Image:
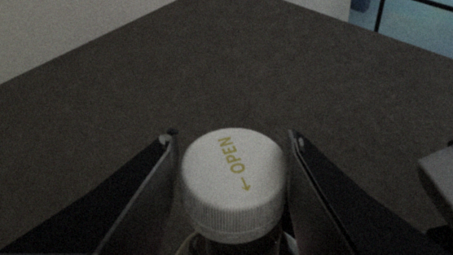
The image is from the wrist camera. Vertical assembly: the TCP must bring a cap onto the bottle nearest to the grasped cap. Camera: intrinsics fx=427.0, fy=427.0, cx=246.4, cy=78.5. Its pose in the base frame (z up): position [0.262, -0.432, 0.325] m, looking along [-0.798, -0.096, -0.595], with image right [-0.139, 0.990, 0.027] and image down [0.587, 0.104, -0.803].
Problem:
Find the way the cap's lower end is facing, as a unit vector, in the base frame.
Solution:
[0.00, 0.01, -1.00]
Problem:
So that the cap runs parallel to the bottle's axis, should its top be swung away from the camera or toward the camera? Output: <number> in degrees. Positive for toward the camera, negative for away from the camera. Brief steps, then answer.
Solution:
If it were straight, the cap would be seen about 38° from end-on
It's seen about 38° from end-on
Its top leans 38 - 38 = 0°
Final answer: 0
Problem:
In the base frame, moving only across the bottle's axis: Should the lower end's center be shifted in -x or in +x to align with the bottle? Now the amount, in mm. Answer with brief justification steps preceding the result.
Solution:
Move right ≈ 3.2 mm, along [-0.13, 0.99, 0.00]
Move away from the camera ≈ 2.2 mm, along [-0.99, -0.13, 0.00]
x: 3.2 × -0.13 + 2.2 × -0.99 = -2.6 mm
Final answer: -x, 2.6 mm
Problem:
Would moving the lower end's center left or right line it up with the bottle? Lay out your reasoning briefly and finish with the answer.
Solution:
Lower end at x=233, y=198, bottle at x=243, y=222
Gap along the axis ≈ 14.6 mm
Pushed straight on, it lands at x=233, y=228
Its miss has a component of 10.3 px left
Scale that way ≈ 3.16 px/mm
Offset = 10.3 / 3.16 = 3.3 mm
Final answer: Right
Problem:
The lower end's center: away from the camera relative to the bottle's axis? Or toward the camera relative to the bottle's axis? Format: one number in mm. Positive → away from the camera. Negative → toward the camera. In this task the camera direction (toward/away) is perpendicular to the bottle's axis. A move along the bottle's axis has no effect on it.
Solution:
-2.2
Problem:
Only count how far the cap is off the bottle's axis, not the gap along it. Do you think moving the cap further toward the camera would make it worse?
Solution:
Yes
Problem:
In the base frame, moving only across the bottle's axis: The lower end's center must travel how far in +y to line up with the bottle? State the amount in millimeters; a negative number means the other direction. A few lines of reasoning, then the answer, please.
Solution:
Move right ≈ 3.2 mm, along [-0.13, 0.99, 0.00]
Move away from the camera ≈ 2.2 mm, along [-0.99, -0.13, 0.00]
y: 3.2 × 0.99 + 2.2 × -0.13 = 2.9 mm
Final answer: 2.9
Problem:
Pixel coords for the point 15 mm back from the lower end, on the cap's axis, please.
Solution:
x=233, y=163
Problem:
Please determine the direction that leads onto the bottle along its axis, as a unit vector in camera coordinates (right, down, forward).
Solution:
[-0.03, 0.80, 0.60]
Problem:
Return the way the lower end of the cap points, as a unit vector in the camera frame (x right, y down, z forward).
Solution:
[-0.02, 0.80, 0.60]
